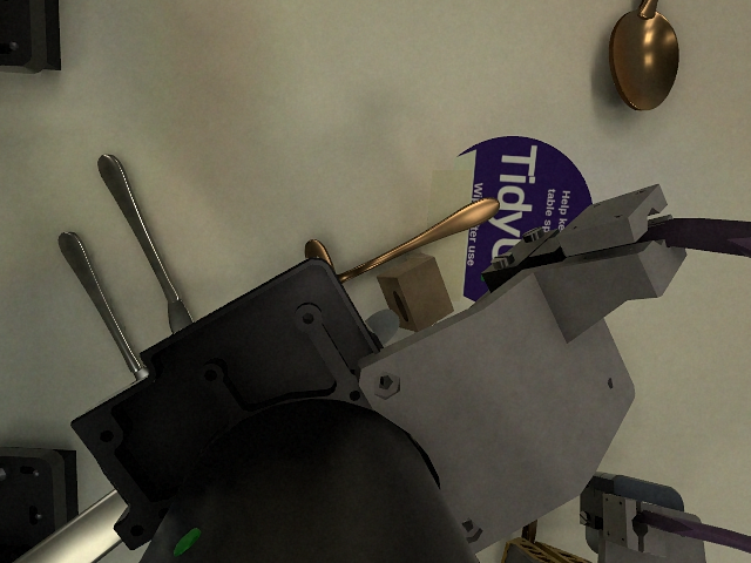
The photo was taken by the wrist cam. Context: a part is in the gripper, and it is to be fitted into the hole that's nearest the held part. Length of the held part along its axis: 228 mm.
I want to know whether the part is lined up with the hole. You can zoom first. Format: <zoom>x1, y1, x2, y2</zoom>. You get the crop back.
<zoom>330, 230, 450, 350</zoom>
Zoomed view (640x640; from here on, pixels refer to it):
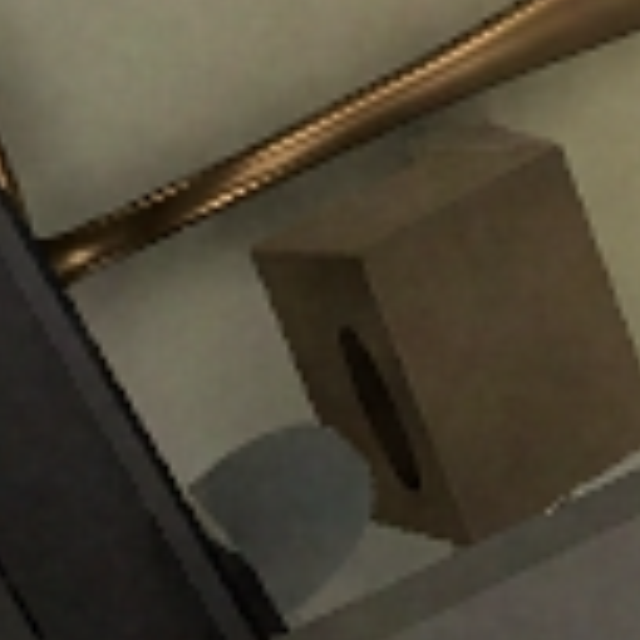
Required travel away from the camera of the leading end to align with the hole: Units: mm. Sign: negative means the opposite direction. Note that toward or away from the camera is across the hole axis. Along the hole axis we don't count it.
9.6
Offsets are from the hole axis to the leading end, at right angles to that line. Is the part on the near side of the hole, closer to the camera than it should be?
Yes
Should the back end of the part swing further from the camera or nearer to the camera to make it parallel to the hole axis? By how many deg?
further, 3°
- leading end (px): (357, 460)
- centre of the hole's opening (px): (379, 410)
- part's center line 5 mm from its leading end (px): (321, 487)
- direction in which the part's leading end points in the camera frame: [0.75, -0.49, 0.45]
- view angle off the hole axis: 65°
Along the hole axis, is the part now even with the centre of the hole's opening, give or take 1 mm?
no
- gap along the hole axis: 9.5 mm
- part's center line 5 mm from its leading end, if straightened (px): (317, 483)
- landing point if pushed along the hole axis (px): (430, 418)
